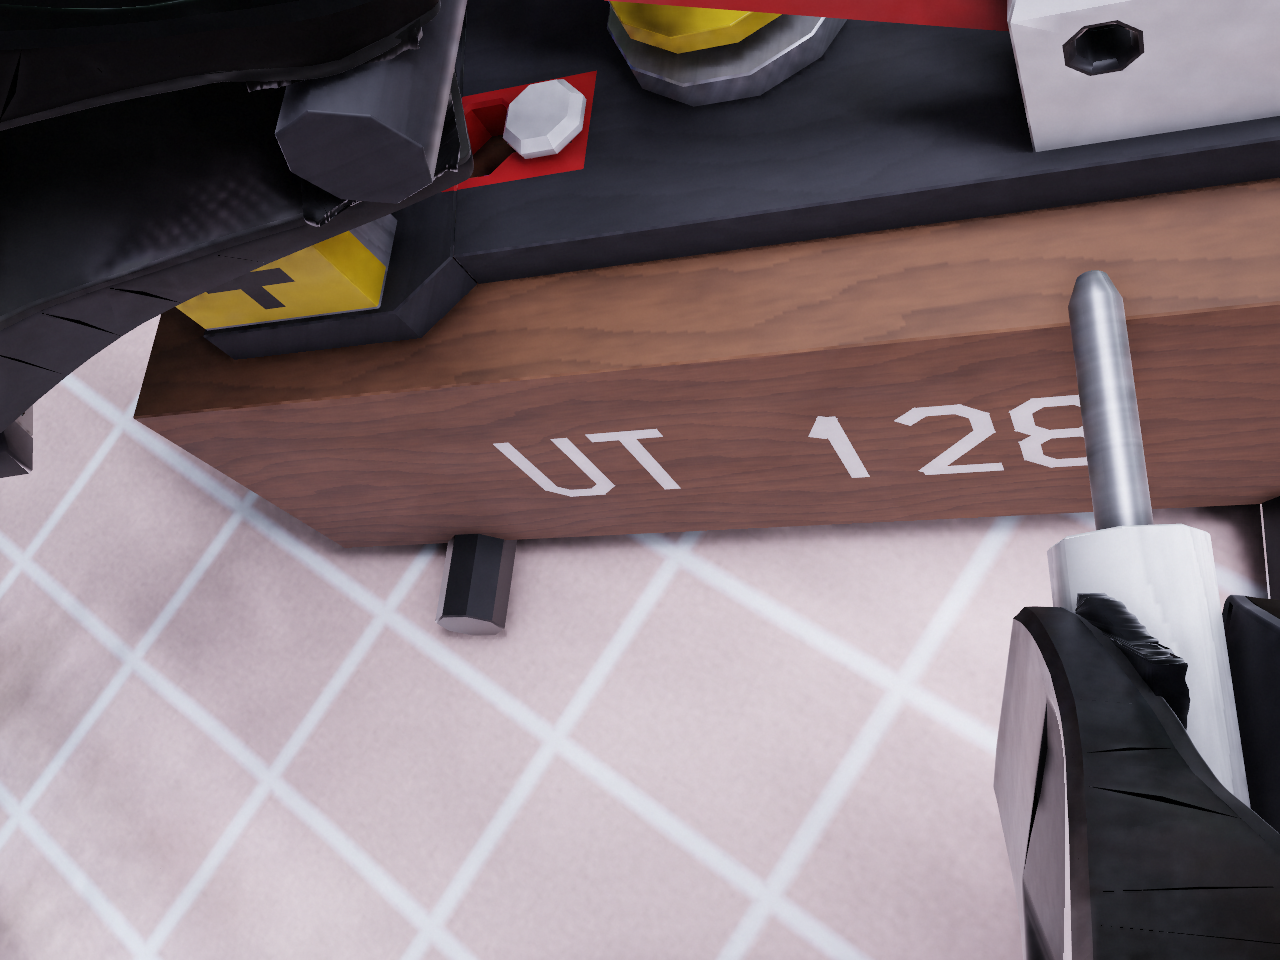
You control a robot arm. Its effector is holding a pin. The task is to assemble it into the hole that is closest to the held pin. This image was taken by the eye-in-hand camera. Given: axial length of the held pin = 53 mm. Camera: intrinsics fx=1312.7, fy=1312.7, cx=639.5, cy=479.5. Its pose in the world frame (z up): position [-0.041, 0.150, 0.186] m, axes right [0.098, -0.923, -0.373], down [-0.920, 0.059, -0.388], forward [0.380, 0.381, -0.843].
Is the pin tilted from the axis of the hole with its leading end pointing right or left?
Left

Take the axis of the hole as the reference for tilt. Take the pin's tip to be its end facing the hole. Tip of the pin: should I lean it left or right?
Right.

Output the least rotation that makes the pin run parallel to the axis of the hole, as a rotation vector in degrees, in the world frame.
[0, 10, -4]

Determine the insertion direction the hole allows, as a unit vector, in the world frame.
[1.00, 0.00, 0.00]

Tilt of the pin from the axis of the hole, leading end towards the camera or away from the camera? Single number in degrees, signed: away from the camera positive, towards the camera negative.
-10

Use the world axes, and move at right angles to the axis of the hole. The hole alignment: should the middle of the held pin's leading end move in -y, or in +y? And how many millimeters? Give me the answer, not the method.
-y, 1.9 mm

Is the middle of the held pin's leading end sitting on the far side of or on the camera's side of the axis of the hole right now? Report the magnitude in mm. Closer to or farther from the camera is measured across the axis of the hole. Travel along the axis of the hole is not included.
Camera's side, 2.7 mm

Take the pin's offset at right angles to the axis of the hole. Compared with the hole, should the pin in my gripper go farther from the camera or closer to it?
It should go farther from the camera.
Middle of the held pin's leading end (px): [1091, 274]
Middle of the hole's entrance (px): [1103, 48]
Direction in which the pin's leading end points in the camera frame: [-0.03, -0.97, 0.25]
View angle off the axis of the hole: 50 degrees
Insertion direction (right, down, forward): [0.10, -0.92, 0.38]
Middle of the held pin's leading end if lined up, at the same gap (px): [1113, 286]
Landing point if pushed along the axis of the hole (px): [1082, 34]
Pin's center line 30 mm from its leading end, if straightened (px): [1102, 569]
